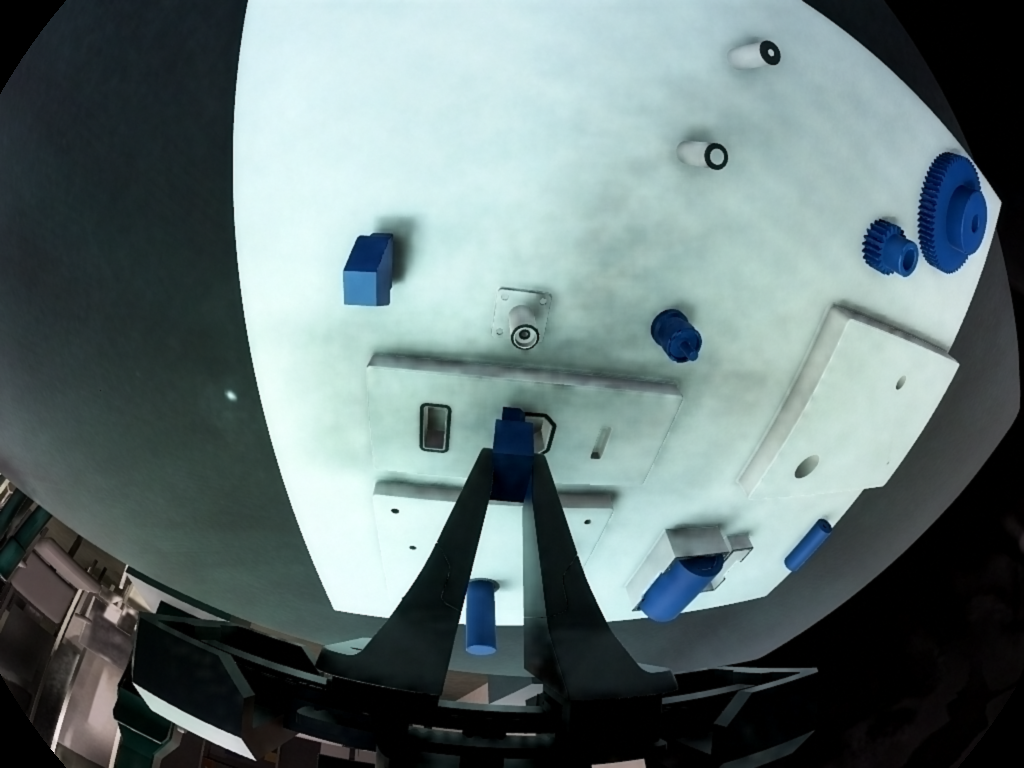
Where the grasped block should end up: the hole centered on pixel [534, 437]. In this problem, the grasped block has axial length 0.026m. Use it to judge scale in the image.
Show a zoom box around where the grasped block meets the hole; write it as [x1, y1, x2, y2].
[400, 330, 580, 510]
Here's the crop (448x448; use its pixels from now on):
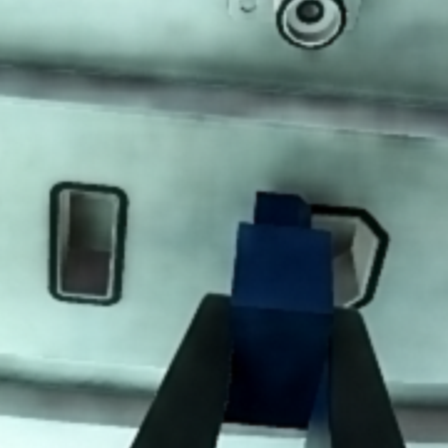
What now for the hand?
Tilt the grasped block's tail end 4.6° right, pivoting on its leading end. Move the grasped block 7.8 mm right and 8.7 mm farther from the camera. Then push it straight in.
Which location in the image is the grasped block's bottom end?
(278, 240)
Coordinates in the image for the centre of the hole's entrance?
(335, 266)
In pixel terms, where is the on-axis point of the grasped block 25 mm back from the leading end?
(273, 364)
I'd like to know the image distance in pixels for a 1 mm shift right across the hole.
6.6
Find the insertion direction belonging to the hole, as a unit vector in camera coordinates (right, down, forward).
[-0.06, -0.55, 0.83]
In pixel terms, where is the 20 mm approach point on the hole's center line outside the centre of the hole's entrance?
(350, 363)
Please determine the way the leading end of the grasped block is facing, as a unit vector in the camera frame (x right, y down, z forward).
[0.02, -0.54, 0.84]
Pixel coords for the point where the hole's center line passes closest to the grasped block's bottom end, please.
(337, 278)
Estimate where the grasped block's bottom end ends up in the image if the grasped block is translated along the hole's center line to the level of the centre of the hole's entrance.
(277, 229)
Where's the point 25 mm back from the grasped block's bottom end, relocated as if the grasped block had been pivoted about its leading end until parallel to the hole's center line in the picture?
(290, 367)
